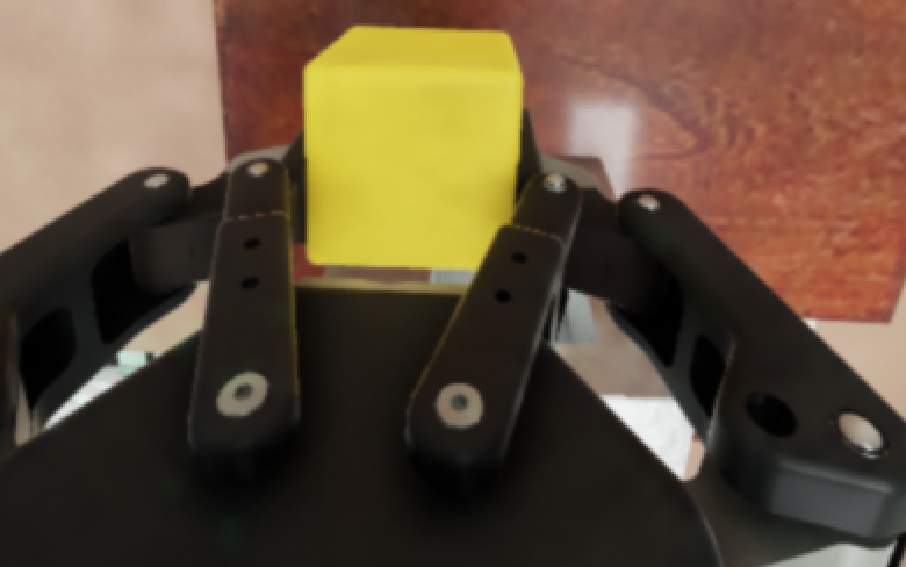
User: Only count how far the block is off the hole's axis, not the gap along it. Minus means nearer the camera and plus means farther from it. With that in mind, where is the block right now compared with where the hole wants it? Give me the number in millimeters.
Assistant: -19 mm
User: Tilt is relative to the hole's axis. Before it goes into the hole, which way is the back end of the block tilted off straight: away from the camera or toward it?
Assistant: The back end is tilted 7.7° away from the camera.
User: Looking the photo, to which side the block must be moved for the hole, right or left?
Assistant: Right
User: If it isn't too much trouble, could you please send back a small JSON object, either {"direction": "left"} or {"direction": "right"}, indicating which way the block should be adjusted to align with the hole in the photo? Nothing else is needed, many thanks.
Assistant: {"direction": "right"}
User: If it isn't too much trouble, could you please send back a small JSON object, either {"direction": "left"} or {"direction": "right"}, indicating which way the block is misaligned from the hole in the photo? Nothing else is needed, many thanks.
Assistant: {"direction": "left"}
